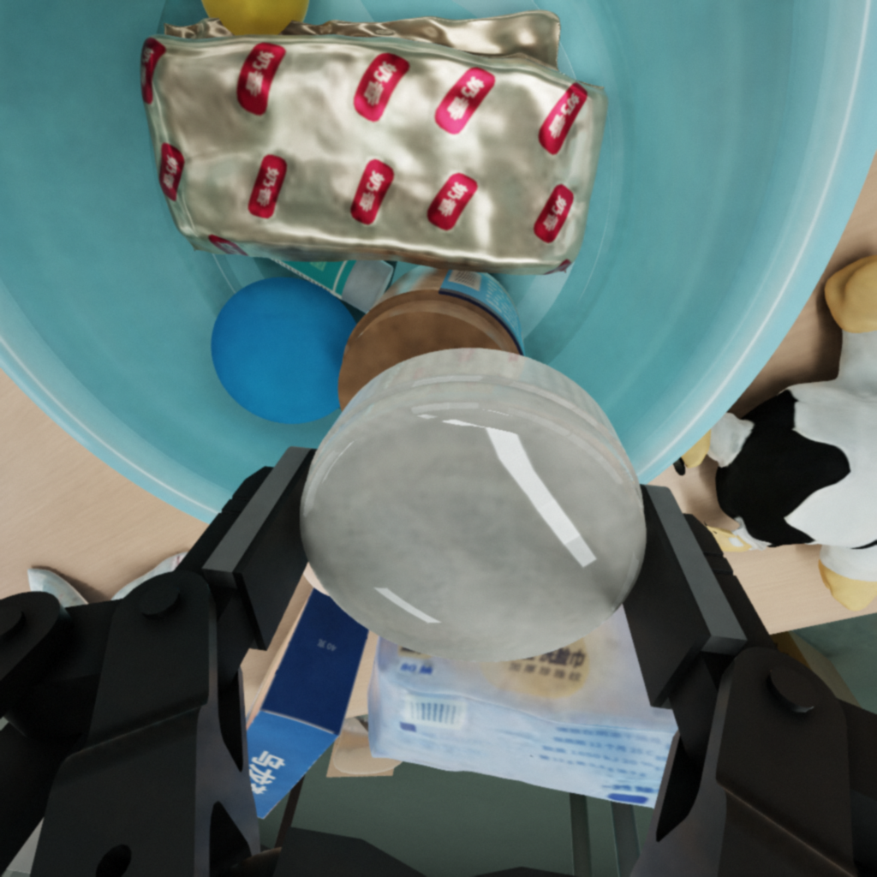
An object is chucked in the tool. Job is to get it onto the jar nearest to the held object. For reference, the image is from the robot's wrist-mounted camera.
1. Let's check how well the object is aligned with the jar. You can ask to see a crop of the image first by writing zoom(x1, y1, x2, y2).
zoom(260, 170, 740, 650)
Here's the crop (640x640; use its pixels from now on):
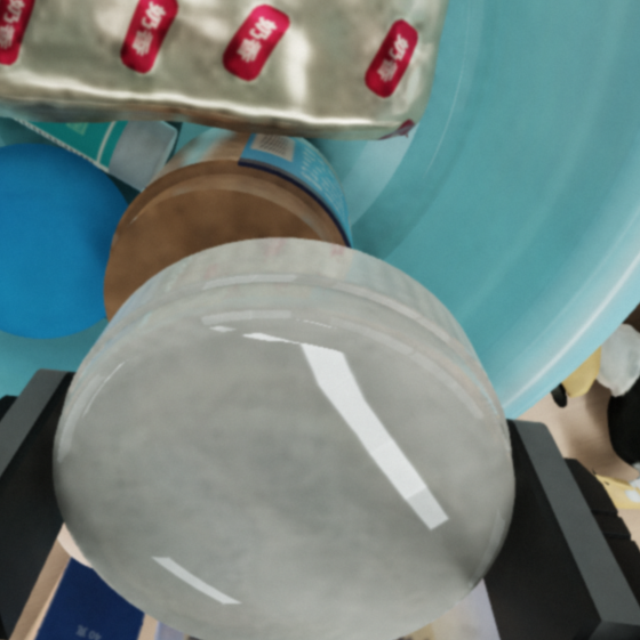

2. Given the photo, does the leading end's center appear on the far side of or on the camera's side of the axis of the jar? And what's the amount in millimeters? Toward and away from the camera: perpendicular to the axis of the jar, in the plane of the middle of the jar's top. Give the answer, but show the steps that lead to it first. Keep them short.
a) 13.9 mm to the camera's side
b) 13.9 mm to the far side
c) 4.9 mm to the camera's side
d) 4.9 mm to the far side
Leading end at (280, 424), jar at (222, 311)
Gap along the axis ≈ 46.1 mm
Pushed straight on, it lands at (291, 307)
Its miss has a component of 17.4 px towards the camera
Scale that way ≈ 3.52 px/mm
Offset = 17.4 / 3.52 = 4.9 mm
Answer: c

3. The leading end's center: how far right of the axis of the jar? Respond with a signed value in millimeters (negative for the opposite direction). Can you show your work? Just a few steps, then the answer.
Leading end at (280, 424), jar at (222, 311)
Gap along the axis ≈ 46.1 mm
Pushed straight on, it lands at (291, 307)
Its miss has a component of 66.3 px right
Scale that way ≈ 3.98 px/mm
Offset = 66.3 / 3.98 = 16.7 mm
Answer: 16.7

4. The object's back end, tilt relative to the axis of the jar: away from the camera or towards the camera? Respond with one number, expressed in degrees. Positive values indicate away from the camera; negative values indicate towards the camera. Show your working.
If it were straight, the object would be seen about 39° from end-on
It's seen about 37° from end-on
Its back end leans 39 - 37 = 2° towards the camera, so its leading end points away from the camera
Answer: -2

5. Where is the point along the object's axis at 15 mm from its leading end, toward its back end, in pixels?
(275, 481)

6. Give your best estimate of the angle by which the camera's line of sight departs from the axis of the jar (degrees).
29

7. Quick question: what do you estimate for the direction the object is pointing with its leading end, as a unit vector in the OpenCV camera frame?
[0.12, -0.50, 0.86]
